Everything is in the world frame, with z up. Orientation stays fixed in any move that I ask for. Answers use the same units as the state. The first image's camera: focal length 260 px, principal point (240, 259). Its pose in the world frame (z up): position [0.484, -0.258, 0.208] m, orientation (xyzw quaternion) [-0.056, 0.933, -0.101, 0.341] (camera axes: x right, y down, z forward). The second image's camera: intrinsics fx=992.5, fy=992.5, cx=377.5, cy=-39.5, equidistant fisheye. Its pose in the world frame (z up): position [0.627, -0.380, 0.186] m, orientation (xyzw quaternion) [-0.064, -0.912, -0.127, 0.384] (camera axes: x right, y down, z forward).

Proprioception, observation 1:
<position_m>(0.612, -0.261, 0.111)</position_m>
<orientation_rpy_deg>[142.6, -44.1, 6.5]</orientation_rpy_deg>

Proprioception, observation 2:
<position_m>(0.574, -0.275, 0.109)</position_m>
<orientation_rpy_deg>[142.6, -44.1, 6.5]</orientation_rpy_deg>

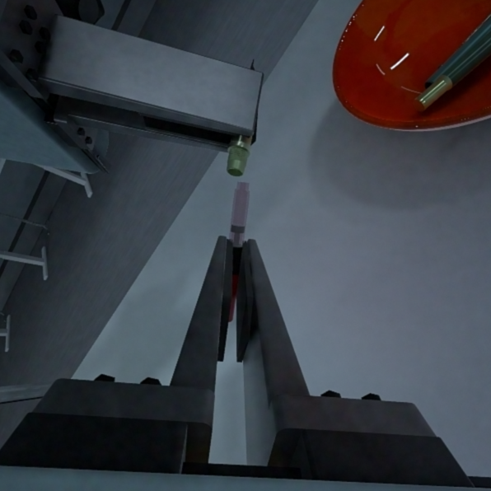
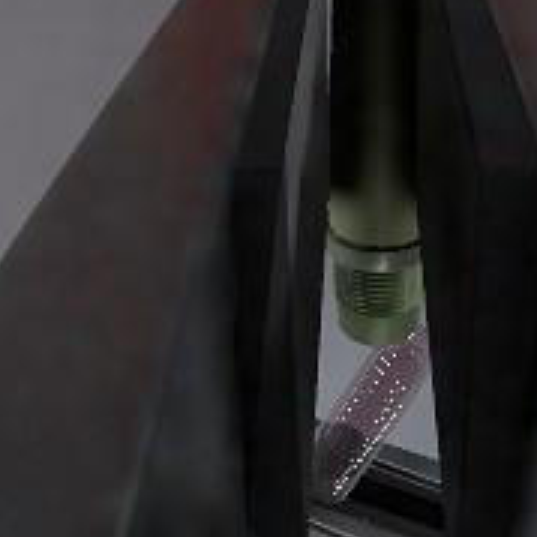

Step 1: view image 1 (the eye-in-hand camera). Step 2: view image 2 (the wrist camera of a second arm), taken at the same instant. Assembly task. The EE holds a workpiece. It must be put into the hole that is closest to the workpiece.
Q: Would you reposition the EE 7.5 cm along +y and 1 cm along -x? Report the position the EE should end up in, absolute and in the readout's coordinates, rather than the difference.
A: (0.564, -0.200, 0.109)
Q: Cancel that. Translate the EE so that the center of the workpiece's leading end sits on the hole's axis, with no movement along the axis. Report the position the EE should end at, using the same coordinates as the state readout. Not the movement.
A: (0.580, -0.275, 0.109)
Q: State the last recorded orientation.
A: [142.6, -44.1, 6.5]
